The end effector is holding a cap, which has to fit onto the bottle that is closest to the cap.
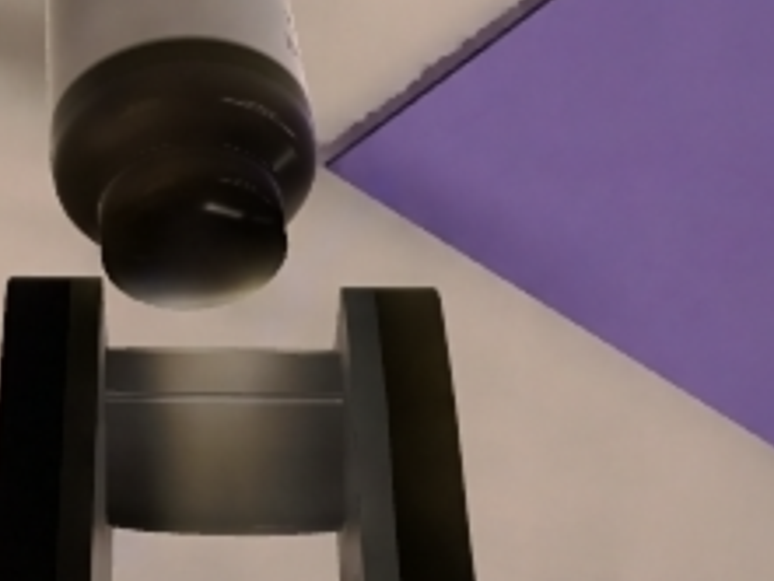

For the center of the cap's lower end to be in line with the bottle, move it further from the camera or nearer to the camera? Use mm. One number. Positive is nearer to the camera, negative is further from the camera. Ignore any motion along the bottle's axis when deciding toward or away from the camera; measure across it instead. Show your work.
Leading end at [225, 349], bottle at [194, 252]
Gap along the axis ≈ 9.8 mm
Pushed straight on, it lands at [213, 255]
Its miss has a component of 5.2 px further from the camera
Scale that way ≈ 7.45 px/mm
Offset = 5.2 / 7.45 = 0.7 mm
Answer: 0.7

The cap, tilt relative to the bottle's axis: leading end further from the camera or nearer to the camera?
Nearer

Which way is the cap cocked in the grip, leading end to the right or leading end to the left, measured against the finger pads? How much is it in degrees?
0°

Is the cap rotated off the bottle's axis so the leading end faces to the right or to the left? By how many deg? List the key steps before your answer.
Leading end at [225, 349]
10 mm back along its center line: [226, 478]
If it were straight, that would be at [239, 458]
The difference has a component of 14.3 px to the left
At about 12.82 px/mm, that's 14.3 / 12.82 = 1.1 mm
Its rear end leans asin(1.1 / 10) = 6° that way, so its leading end points to the right
Answer: Right, 6°
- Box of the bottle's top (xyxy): [100, 189, 288, 310]
